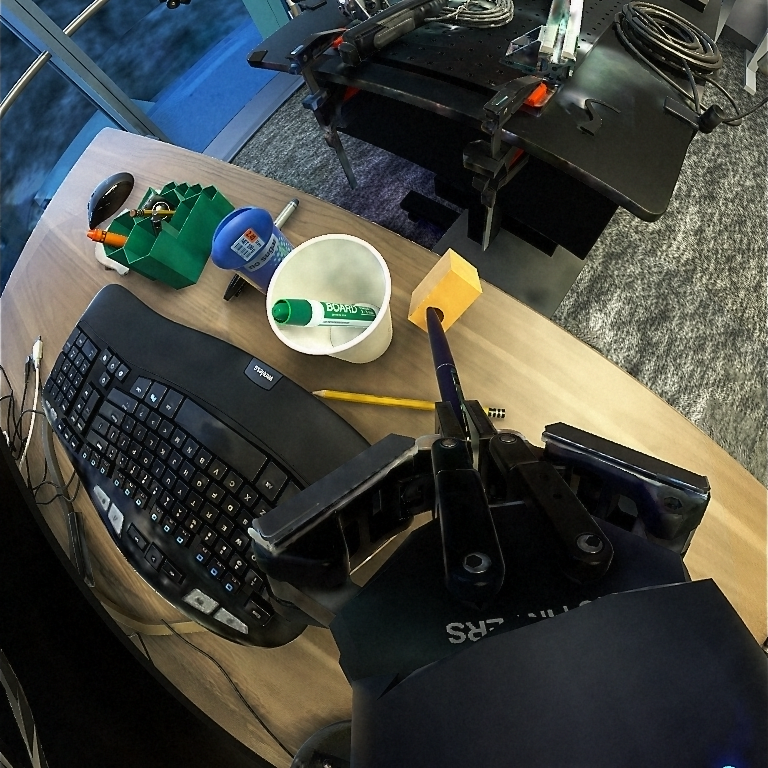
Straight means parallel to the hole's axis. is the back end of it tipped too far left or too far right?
right

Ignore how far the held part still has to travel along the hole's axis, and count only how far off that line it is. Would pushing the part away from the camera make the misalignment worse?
No

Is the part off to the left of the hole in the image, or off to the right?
It's off to the left.
